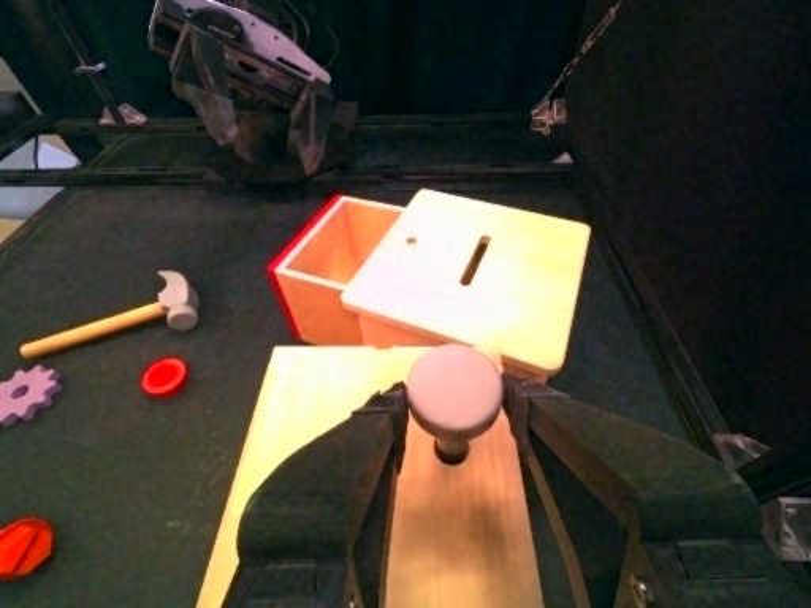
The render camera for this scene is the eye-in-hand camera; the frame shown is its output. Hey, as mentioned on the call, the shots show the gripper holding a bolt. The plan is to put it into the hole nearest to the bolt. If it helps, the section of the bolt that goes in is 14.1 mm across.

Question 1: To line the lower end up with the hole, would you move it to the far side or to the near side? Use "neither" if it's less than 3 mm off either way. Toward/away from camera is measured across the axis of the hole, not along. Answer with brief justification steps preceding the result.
Lower end at (452, 439), hole at (451, 447)
Gap along the axis ≈ 2.6 mm
Pushed straight in, it lands at (451, 442)
Its miss has a component of 4.9 px to the far side
Scale that way ≈ 2.12 px/mm
Offset = 4.9 / 2.12 = 2.3 mm
=> neither
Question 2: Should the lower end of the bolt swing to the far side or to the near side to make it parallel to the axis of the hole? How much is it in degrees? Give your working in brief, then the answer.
If it were straight, the bolt would be seen about 23° from end-on
It's seen about 19° from end-on
Its top leans 23 - 19 = 4° to the near side, so its lower end points to the far side
=> 4 deg to the near side
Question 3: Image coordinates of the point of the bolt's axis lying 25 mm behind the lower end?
(453, 418)
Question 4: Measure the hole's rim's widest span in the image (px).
37
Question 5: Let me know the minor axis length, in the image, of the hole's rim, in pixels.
34
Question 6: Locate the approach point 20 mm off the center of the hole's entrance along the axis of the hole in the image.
(454, 428)
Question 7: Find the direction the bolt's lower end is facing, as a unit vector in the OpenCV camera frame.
[0.08, 0.62, 0.78]
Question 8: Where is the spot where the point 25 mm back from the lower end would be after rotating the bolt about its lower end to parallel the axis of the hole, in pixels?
(456, 414)
